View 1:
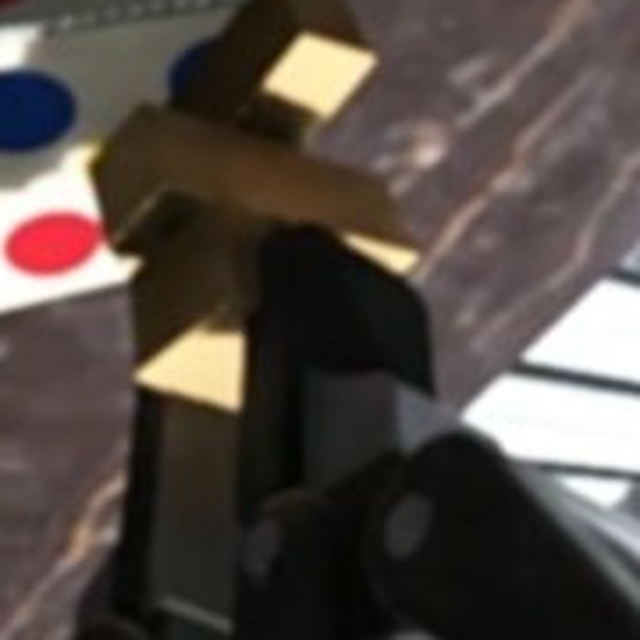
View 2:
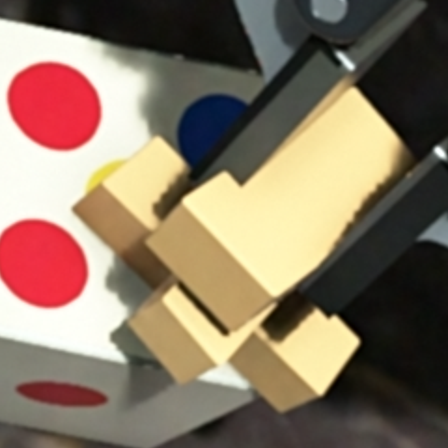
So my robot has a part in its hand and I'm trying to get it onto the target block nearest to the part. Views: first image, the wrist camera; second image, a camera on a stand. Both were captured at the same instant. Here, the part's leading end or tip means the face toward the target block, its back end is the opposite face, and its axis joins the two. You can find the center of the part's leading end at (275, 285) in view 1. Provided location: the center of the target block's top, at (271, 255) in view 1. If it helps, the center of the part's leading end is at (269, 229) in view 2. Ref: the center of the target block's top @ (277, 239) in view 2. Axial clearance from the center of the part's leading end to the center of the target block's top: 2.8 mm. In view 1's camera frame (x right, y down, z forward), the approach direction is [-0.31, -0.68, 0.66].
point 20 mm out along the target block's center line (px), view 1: (317, 387)
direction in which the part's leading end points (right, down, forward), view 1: [-0.18, -0.71, 0.68]
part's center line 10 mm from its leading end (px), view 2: (298, 201)
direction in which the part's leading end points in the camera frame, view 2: [-0.49, 0.35, 0.80]
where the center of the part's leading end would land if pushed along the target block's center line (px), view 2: (261, 234)
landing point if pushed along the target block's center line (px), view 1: (269, 268)
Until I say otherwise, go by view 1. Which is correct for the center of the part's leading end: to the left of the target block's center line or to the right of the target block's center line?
left
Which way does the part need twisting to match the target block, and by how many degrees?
Counterclockwise, 9.9°
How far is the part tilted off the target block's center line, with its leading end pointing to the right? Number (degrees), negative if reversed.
7.3
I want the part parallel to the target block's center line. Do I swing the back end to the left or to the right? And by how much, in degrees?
right, 7.3 degrees
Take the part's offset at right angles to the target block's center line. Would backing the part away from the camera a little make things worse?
Yes
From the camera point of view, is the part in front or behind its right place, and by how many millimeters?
Behind, 2.5 mm
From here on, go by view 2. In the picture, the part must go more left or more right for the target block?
More right
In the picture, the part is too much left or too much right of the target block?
Too much left
